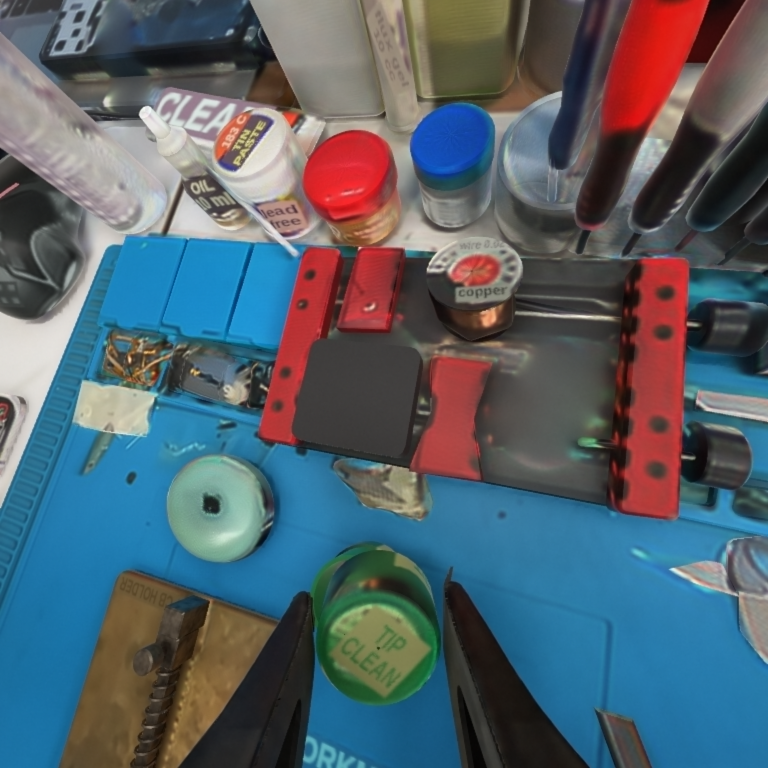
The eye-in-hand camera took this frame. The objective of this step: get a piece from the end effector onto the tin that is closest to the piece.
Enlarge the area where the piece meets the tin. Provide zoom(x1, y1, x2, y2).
zoom(280, 498, 550, 768)
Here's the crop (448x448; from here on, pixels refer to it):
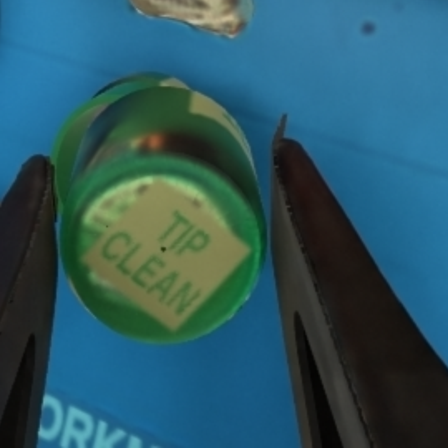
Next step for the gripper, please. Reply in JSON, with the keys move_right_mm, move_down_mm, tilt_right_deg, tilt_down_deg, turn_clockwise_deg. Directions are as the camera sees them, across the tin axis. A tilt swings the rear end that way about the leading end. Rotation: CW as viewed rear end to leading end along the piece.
{"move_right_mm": -10.9, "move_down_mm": 2.4, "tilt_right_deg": -14, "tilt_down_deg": -15, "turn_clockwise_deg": 0}
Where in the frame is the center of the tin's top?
[116, 173]
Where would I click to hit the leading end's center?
[164, 175]
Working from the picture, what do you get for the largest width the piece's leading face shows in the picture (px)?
180 px
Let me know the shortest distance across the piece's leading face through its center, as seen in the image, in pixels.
177 px
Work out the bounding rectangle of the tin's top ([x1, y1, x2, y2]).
[48, 94, 187, 257]
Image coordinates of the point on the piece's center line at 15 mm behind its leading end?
[163, 238]
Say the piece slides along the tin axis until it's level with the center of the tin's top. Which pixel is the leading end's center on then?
[174, 162]
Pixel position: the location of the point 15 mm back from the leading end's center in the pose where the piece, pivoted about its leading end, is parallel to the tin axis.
[137, 208]
